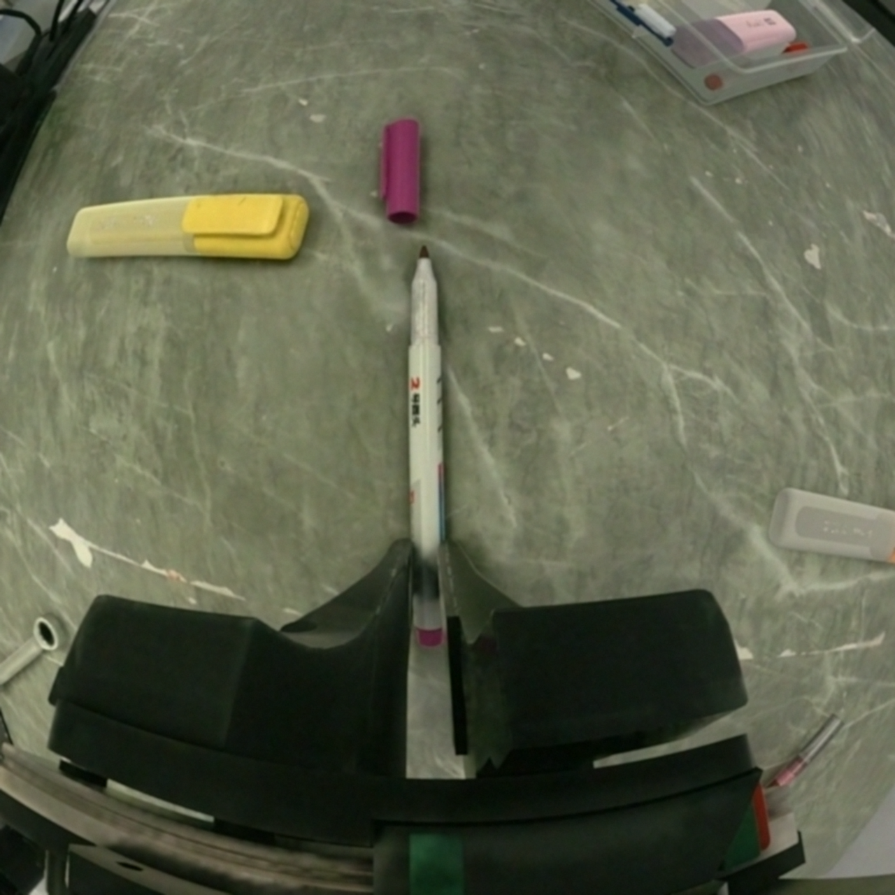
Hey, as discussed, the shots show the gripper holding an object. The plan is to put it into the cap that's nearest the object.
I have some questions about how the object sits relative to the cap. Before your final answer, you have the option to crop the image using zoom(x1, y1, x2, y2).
zoom(330, 170, 480, 320)
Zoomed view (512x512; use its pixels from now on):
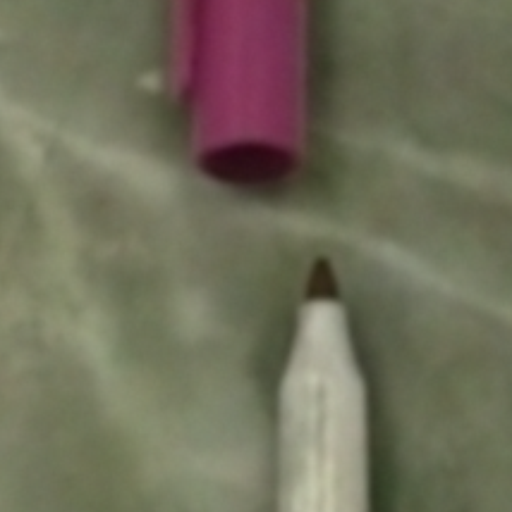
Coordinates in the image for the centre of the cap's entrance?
[248, 163]
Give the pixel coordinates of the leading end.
[321, 256]
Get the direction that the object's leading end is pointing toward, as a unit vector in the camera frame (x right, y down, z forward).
[-0.01, -1.00, -0.06]
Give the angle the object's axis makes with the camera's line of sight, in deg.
67°
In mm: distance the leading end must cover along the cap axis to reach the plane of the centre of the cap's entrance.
10.8 mm
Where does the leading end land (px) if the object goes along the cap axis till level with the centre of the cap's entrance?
[320, 161]
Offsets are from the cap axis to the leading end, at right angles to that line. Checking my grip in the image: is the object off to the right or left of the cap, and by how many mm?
Right, 7.2 mm
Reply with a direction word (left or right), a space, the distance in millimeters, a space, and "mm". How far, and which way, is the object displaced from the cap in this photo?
right 7.2 mm
